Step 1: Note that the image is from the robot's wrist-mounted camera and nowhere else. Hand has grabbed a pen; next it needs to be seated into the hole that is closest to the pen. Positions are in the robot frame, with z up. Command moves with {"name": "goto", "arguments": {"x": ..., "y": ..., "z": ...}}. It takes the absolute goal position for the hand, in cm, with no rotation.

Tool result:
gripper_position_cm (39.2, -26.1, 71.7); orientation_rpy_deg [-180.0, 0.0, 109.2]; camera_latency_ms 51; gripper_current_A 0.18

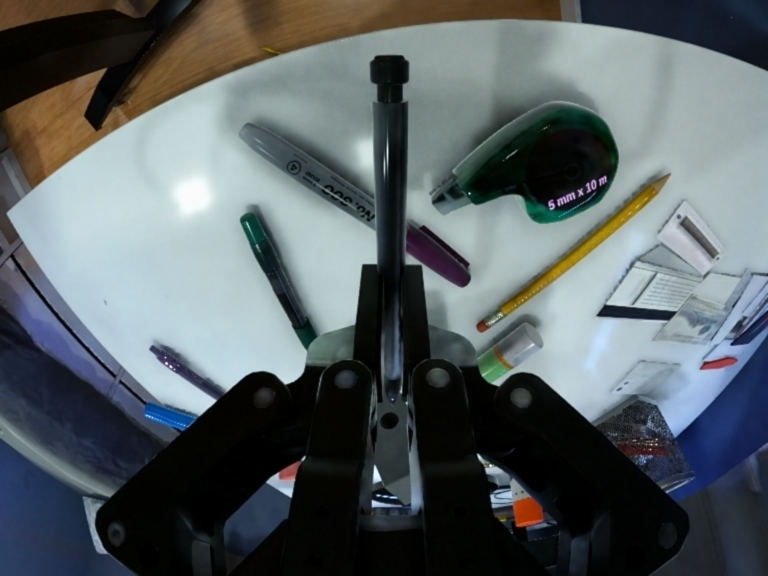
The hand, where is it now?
(39.2, -26.1, 71.7)
